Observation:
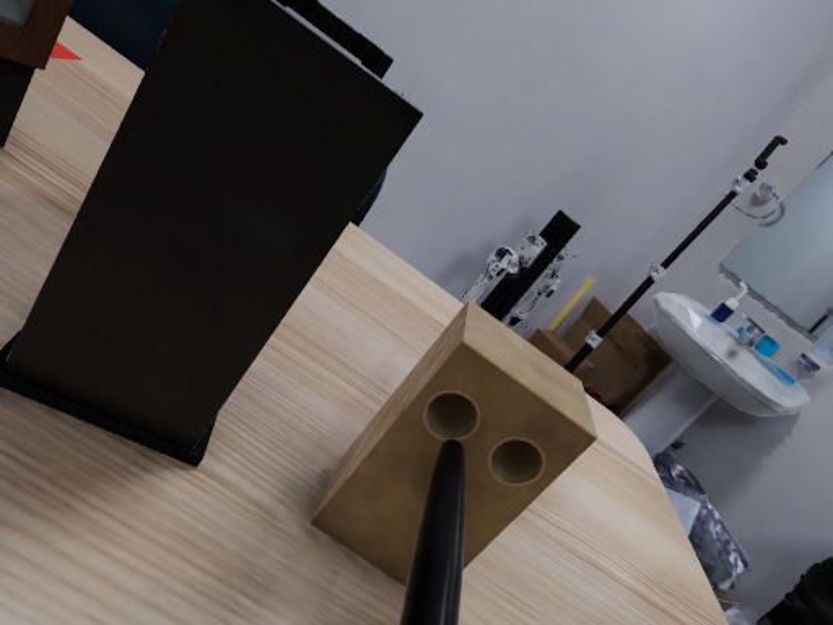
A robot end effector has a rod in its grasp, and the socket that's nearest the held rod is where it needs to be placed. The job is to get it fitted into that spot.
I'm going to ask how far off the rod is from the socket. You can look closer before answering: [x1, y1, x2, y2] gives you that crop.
[370, 340, 560, 530]
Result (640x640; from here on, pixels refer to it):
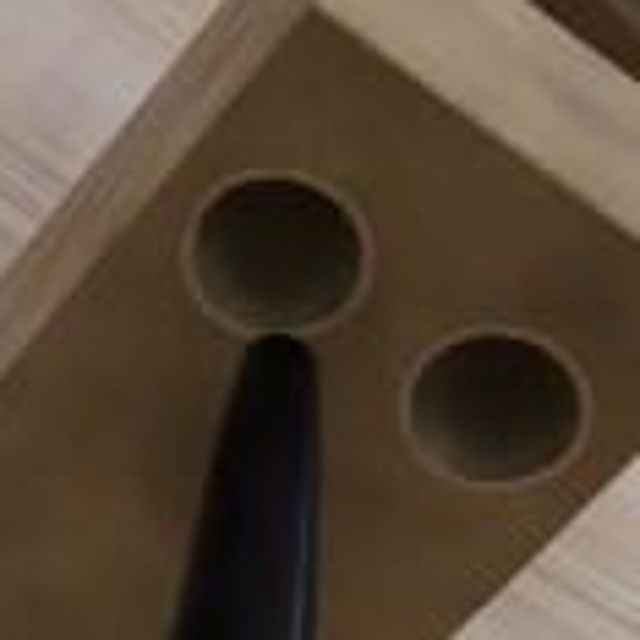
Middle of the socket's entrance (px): (275, 256)
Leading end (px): (279, 358)
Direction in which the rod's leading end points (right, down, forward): [0.13, -0.33, 0.94]
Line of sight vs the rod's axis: 32°
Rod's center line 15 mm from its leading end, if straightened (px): (265, 459)
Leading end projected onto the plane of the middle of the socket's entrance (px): (284, 321)
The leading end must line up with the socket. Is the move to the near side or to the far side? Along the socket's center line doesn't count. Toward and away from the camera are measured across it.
Near side
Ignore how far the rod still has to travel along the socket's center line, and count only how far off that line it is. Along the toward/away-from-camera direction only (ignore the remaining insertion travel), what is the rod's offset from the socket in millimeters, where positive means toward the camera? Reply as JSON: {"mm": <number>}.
{"mm": -7}
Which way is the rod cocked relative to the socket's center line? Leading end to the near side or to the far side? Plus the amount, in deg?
0°
